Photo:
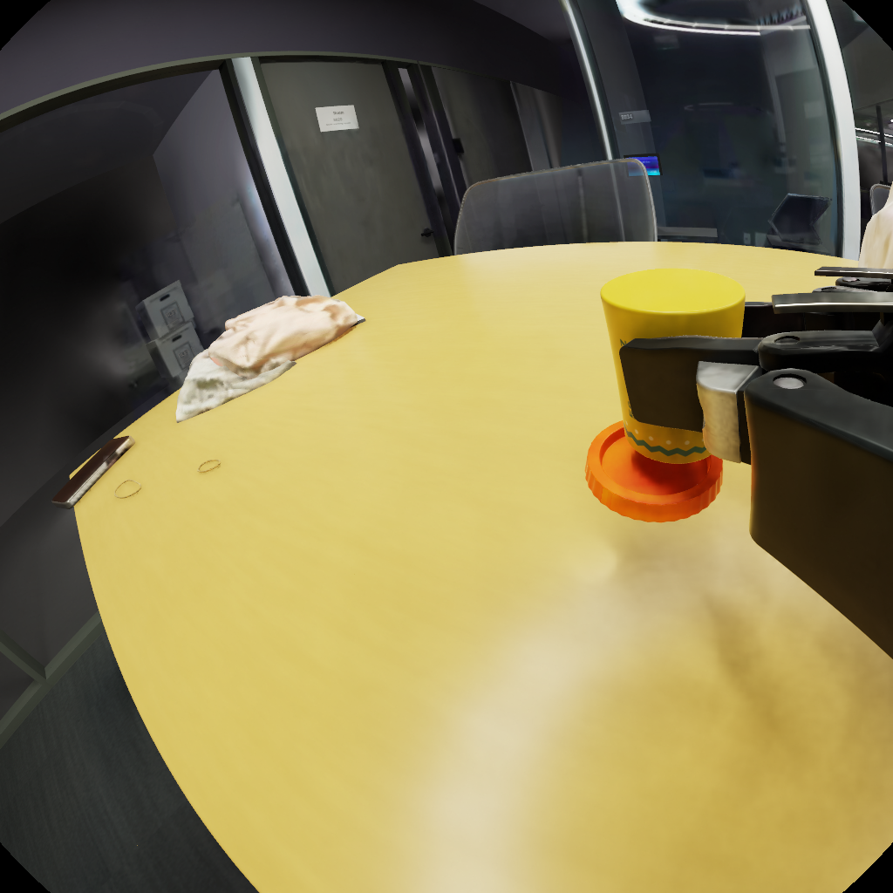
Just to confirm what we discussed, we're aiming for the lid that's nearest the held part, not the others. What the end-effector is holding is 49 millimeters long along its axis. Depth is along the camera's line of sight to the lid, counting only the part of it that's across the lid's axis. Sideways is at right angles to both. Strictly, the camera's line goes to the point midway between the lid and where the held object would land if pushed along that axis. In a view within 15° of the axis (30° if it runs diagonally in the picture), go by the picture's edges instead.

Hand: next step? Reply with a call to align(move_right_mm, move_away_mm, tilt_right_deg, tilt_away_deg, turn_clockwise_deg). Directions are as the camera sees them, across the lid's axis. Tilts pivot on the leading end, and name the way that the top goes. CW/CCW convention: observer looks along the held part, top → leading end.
align(-5.9, -3.8, 1, 1, 0)
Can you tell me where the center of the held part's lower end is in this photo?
x=674, y=430
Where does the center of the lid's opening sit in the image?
x=655, y=454
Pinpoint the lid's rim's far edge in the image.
x=658, y=421
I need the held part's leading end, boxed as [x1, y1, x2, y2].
[624, 402, 723, 464]
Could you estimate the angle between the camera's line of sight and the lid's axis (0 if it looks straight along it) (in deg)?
52 degrees
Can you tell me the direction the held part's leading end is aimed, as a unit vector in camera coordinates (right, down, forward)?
[0.28, 0.79, 0.55]
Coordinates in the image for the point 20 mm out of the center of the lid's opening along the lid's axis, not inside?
x=657, y=403
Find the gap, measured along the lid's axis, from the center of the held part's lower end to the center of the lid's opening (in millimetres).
7.6 mm
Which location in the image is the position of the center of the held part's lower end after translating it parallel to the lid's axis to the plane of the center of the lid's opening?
x=672, y=448
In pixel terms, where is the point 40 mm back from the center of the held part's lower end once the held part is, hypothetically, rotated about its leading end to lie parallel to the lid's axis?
x=677, y=315
